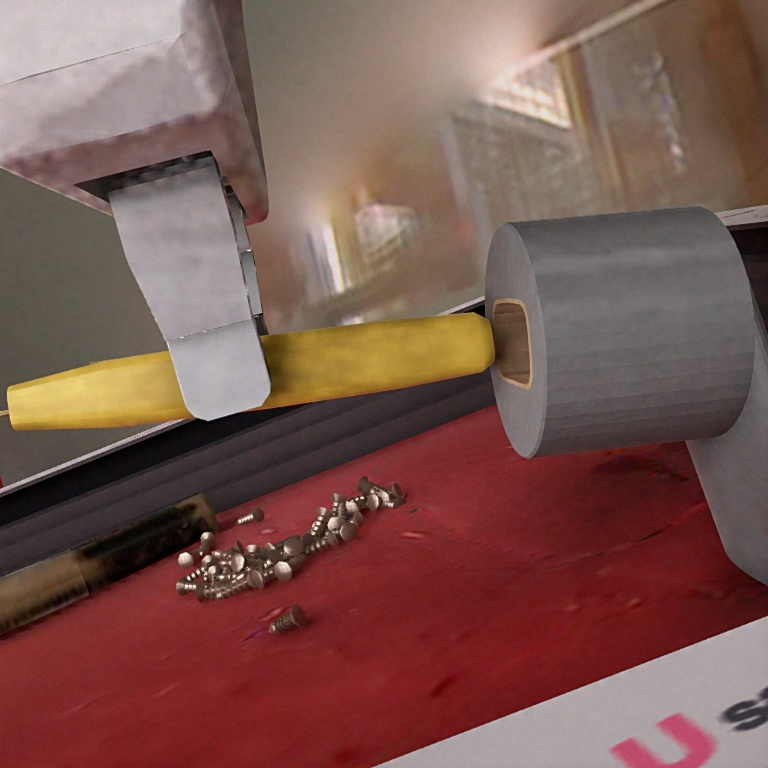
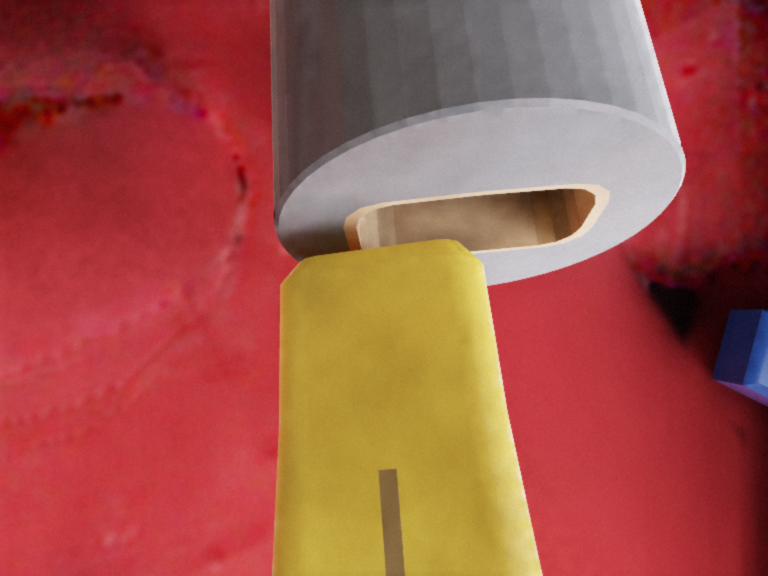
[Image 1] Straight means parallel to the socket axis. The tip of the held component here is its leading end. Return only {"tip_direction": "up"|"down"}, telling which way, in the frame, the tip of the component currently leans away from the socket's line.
{"tip_direction": "up"}
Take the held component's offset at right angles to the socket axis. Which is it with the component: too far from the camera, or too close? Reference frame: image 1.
Too far from the camera, 13 mm.
